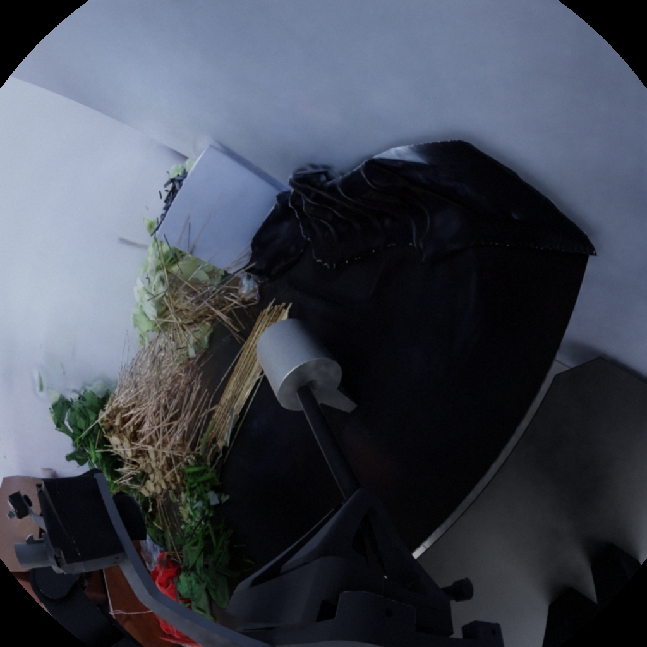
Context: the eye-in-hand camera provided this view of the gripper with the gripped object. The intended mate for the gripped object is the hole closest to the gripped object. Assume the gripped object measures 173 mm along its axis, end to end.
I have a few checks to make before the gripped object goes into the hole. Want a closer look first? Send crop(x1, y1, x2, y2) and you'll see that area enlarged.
crop(250, 350, 350, 450)
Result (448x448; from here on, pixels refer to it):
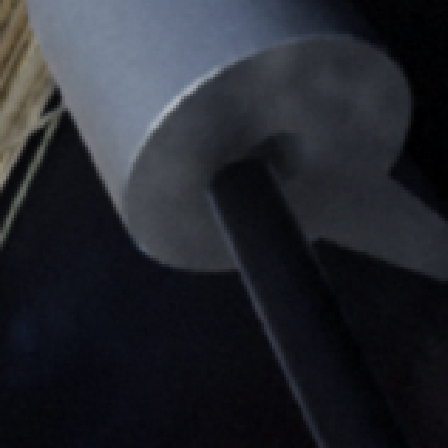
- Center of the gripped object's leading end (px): (241, 184)
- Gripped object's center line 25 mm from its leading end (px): (291, 294)
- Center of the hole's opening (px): (274, 163)
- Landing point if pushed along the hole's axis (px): (227, 162)
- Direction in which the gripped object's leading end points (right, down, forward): [-0.36, -0.52, 0.77]
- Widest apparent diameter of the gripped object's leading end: 72 px
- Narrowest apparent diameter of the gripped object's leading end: 46 px
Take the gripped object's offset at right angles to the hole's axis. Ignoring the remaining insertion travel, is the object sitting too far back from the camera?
No.
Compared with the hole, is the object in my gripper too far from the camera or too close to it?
It's too close to the camera.
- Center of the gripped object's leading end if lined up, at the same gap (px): (288, 184)
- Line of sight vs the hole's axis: 52 degrees
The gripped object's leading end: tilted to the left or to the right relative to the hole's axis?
Right
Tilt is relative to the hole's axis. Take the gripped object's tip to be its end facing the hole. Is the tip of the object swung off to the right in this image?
Yes.
